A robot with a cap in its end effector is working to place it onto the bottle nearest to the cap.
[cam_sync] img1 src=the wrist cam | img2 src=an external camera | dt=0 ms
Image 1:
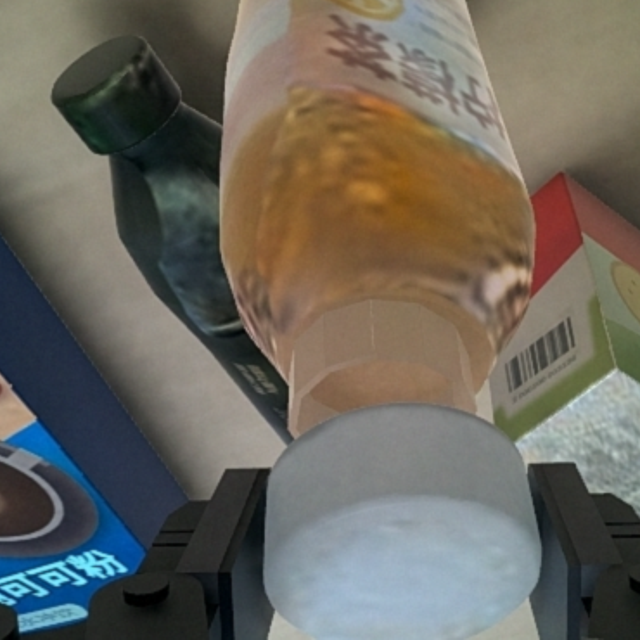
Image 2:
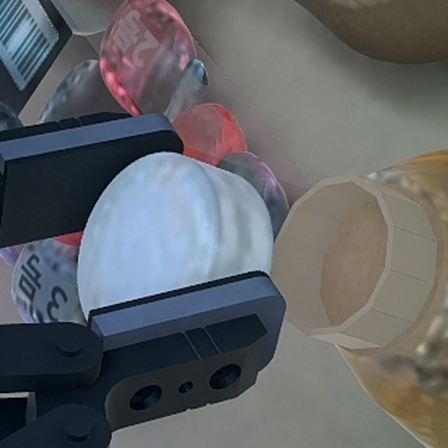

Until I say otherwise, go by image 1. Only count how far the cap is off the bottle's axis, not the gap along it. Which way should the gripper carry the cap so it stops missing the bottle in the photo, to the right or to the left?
It should carry it to the left.
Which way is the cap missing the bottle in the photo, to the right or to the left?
It's missing it to the right.
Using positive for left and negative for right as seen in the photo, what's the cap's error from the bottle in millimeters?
-1.7 mm
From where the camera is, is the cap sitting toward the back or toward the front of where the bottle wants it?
front
